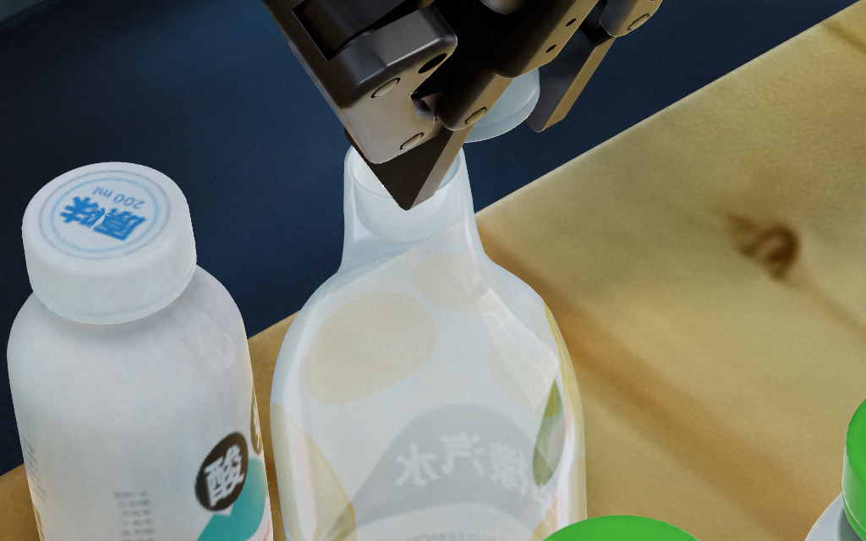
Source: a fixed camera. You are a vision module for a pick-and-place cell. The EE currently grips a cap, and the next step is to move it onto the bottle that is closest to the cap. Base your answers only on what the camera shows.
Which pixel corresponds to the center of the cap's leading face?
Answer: (464, 95)
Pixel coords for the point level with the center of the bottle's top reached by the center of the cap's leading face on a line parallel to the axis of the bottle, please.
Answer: (469, 159)
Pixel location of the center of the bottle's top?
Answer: (404, 161)
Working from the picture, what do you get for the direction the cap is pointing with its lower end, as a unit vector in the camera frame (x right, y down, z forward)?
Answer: [0.09, 0.75, 0.66]
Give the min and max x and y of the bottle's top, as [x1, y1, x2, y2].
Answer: [344, 121, 464, 202]
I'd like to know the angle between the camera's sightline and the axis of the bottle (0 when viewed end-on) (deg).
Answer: 49
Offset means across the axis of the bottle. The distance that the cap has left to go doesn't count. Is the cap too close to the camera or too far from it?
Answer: Too close
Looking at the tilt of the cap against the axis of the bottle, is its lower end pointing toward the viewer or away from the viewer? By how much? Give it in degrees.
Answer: 2° toward
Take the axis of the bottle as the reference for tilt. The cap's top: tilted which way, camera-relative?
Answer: Away from the camera.
